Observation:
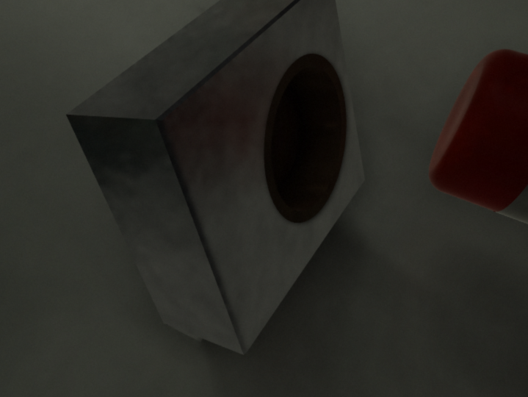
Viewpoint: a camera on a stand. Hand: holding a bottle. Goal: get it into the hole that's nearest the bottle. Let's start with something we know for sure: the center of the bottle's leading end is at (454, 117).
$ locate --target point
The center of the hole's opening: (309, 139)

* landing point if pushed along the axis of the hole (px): (336, 112)
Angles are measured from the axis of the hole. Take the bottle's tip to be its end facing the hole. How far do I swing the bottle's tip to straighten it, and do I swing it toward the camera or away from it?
22°, away from the camera
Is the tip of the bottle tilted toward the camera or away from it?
toward
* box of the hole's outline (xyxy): [271, 66, 341, 210]
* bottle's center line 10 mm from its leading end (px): (504, 133)
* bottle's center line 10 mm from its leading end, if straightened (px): (508, 119)
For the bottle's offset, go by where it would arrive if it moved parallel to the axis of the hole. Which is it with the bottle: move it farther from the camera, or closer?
Move it closer to the camera, 12.8 mm.
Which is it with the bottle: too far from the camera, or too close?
Too far from the camera, 12.8 mm.
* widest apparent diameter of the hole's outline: 145 px
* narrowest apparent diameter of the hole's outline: 68 px
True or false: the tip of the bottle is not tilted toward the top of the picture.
False
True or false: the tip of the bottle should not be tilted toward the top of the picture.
True
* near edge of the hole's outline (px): (271, 139)
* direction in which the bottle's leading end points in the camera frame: [-0.87, -0.38, 0.31]
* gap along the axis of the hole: 26.7 mm
